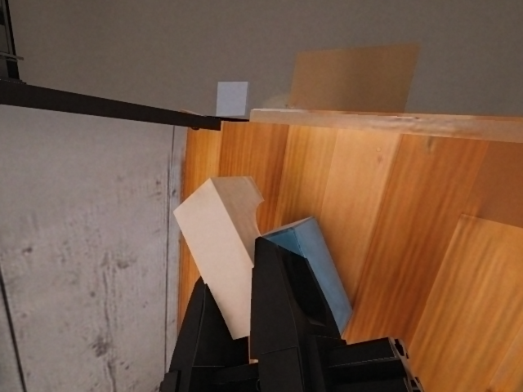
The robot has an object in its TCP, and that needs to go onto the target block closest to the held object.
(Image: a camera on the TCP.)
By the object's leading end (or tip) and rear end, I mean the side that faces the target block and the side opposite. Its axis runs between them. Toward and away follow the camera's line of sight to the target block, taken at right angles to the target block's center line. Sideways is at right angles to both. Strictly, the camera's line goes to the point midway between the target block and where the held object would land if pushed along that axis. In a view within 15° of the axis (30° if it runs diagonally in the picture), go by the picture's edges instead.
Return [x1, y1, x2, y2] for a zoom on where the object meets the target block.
[120, 40, 440, 360]
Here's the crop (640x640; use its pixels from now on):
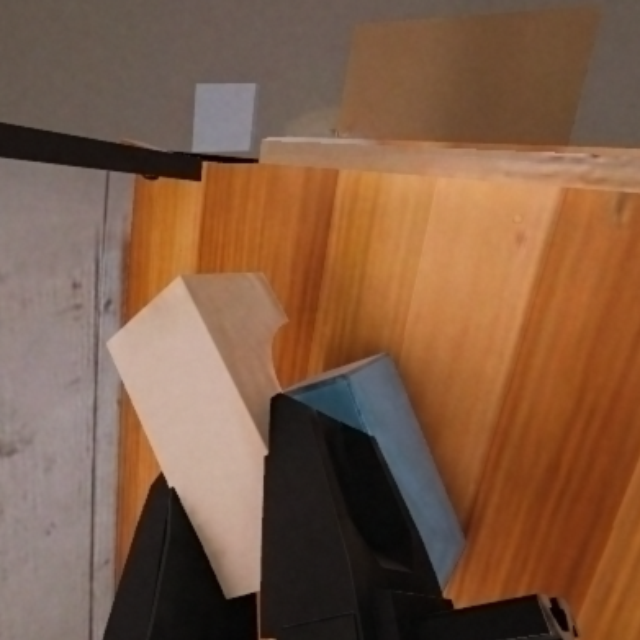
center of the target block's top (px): (342, 493)
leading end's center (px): (278, 401)
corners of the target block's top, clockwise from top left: (264, 398), (345, 372), (438, 609), (340, 603)
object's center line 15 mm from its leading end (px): (242, 418)
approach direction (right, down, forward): [0.60, -0.14, 0.79]
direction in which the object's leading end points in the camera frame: [0.54, -0.09, 0.84]
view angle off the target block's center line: 42 deg
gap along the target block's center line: 11 mm
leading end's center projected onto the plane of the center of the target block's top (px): (302, 390)
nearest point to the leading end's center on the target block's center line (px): (321, 513)
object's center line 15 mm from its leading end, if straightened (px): (239, 421)
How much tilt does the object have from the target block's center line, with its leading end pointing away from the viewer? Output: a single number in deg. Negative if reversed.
5
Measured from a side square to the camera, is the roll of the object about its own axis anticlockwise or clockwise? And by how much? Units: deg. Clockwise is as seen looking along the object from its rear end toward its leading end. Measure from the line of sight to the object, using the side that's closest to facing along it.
4 deg anticlockwise
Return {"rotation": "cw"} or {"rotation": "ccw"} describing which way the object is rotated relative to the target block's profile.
{"rotation": "ccw"}
